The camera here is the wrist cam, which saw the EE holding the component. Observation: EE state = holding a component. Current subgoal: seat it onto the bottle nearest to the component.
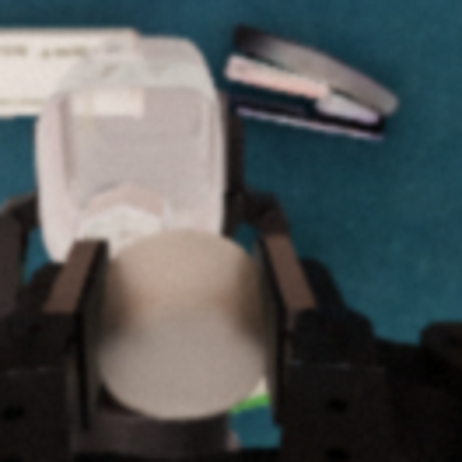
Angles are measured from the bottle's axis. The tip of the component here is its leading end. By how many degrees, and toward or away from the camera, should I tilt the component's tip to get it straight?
18 degrees, away from the camera.
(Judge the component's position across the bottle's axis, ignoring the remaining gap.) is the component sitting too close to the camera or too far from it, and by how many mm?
too close to the camera, 5.0 mm
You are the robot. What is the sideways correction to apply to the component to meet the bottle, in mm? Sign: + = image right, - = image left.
-13.1 mm
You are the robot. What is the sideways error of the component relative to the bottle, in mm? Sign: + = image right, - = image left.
+13.1 mm
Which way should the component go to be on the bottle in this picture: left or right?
left
